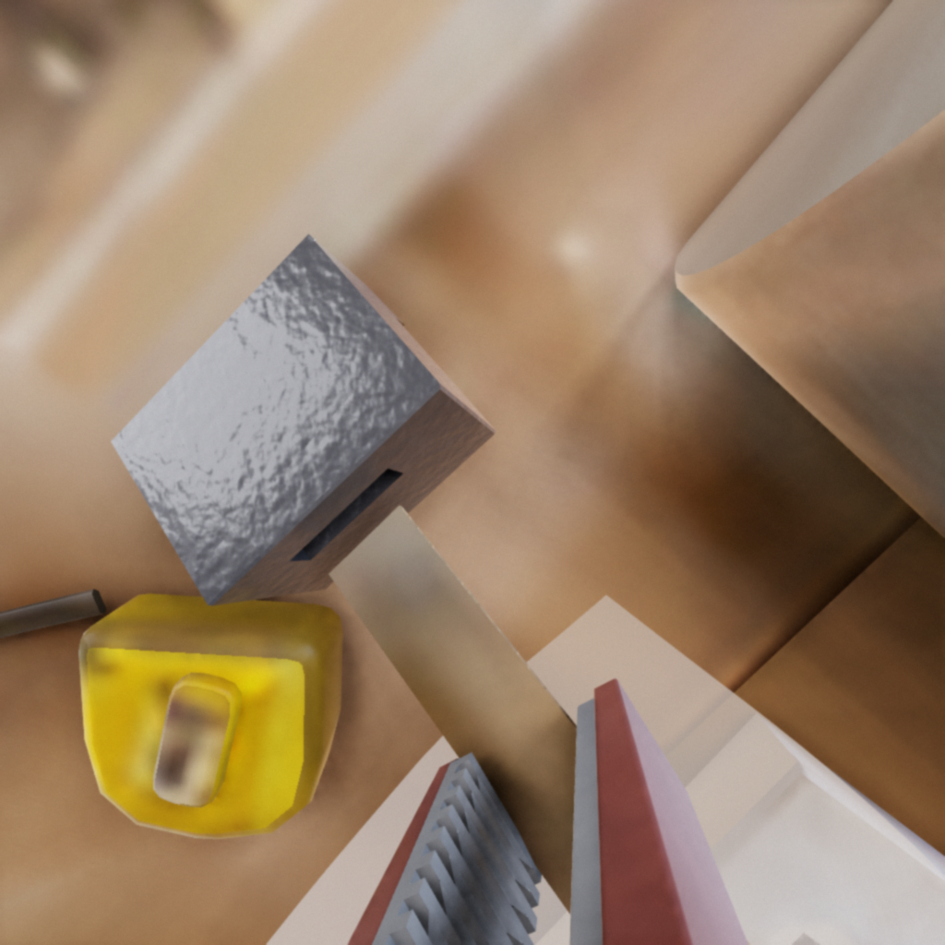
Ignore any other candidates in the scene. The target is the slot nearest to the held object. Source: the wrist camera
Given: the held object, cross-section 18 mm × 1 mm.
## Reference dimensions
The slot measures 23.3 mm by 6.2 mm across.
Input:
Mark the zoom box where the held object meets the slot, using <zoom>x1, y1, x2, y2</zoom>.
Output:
<zoom>150, 310, 720, 880</zoom>
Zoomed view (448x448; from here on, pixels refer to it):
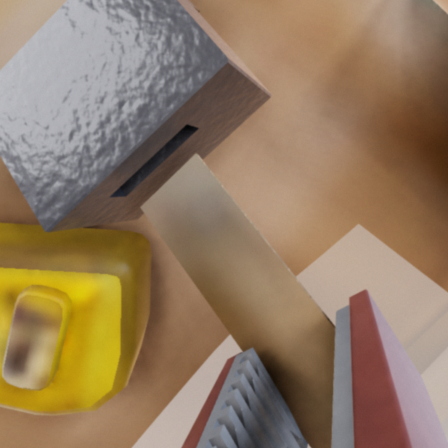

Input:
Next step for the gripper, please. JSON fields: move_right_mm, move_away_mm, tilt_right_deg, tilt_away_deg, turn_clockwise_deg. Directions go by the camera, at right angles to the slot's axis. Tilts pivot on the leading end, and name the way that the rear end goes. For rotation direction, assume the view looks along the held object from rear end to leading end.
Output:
{"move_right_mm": 0.0, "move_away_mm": -3.6, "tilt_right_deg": -1, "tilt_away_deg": 0, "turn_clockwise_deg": 2}

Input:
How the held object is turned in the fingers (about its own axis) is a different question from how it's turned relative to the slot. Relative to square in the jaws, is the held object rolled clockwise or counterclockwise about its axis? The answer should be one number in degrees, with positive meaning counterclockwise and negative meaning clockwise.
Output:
1
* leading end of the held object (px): [168, 180]
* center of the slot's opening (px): [154, 162]
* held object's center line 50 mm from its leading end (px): [320, 382]
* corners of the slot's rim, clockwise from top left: [109, 197], [186, 124], [199, 128], [125, 196]
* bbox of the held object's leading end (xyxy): [140, 153, 197, 207]
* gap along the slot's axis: 4 mm
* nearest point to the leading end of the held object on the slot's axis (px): [165, 176]
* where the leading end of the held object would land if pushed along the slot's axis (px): [158, 166]
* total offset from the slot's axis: 4 mm
